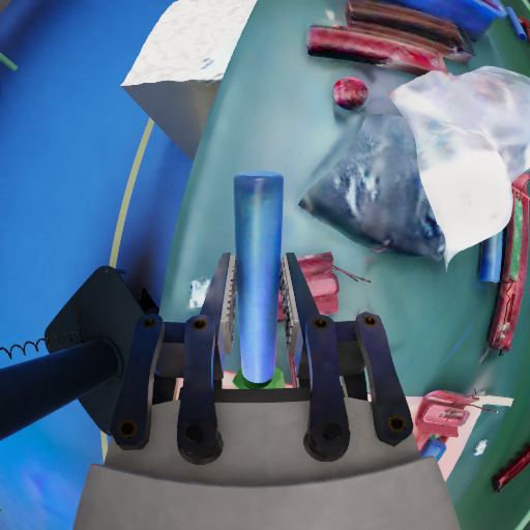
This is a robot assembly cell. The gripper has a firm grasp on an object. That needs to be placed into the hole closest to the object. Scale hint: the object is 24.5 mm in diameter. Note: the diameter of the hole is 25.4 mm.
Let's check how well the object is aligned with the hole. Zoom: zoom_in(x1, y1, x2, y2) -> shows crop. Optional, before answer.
zoom_in(190, 280, 330, 420)
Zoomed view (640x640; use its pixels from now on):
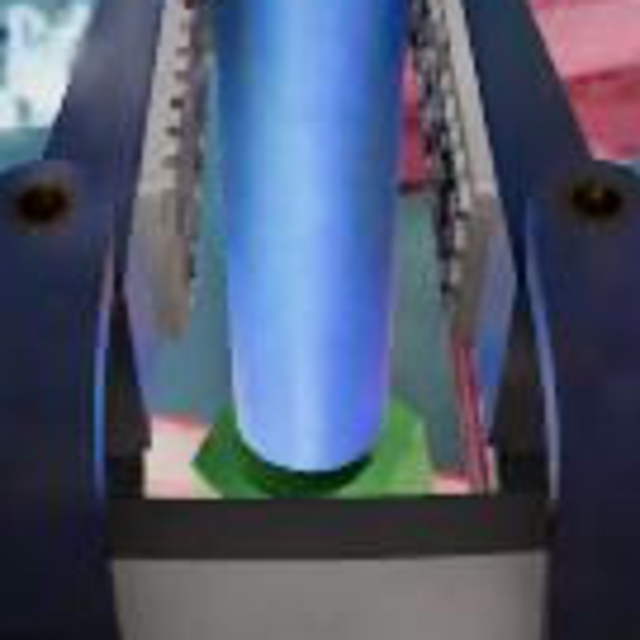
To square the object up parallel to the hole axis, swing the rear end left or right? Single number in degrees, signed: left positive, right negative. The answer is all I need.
9
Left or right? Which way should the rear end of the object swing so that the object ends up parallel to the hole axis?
left
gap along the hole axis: 8.5 mm
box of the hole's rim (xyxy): [231, 387, 378, 500]
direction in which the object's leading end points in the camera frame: [-0.01, 0.88, 0.47]
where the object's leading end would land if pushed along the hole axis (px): (319, 450)
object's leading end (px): (311, 420)
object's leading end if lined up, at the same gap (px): (295, 411)
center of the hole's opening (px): (304, 441)
